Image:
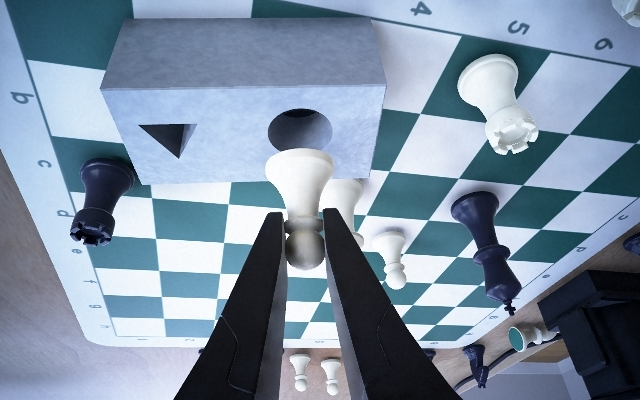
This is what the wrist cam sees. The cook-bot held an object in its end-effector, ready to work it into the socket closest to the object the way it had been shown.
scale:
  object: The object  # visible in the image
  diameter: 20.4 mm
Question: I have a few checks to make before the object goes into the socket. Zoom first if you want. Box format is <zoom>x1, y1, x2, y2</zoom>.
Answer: <zoom>180, 50, 450, 320</zoom>
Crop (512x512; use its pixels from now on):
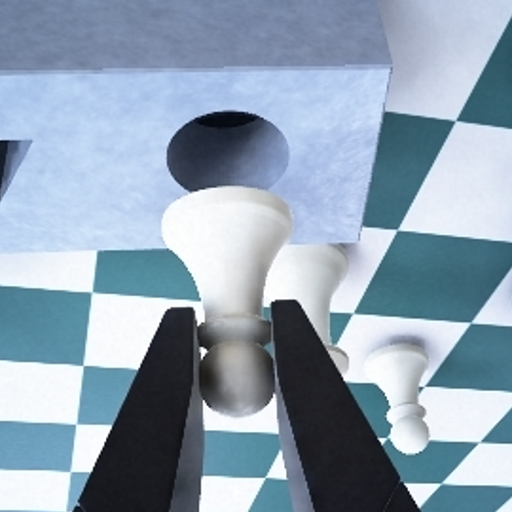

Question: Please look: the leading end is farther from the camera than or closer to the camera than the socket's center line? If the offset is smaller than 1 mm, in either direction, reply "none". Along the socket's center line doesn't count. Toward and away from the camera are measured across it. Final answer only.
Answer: closer

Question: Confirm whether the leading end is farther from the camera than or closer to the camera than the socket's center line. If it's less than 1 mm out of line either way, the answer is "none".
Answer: closer

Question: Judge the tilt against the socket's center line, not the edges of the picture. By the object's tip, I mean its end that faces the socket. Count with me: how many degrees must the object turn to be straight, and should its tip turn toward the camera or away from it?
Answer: 14 degrees, away from the camera.

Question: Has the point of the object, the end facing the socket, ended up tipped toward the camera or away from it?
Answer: Toward the camera

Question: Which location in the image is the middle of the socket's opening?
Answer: [228, 158]

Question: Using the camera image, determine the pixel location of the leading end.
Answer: [227, 215]

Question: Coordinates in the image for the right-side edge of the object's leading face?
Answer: [292, 211]

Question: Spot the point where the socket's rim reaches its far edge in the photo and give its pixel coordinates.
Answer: [230, 200]

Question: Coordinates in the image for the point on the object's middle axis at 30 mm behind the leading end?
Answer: [238, 400]

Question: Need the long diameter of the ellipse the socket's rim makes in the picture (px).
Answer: 123 px

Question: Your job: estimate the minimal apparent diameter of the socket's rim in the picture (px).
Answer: 90 px

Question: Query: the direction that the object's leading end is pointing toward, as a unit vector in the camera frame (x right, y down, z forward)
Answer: [-0.07, -0.91, 0.40]

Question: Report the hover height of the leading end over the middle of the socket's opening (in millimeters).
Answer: 17 mm

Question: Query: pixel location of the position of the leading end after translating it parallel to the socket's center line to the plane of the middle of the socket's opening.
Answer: [223, 140]

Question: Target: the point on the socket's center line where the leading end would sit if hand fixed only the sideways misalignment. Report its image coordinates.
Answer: [232, 232]

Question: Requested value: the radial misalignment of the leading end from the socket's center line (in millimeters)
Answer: 4 mm
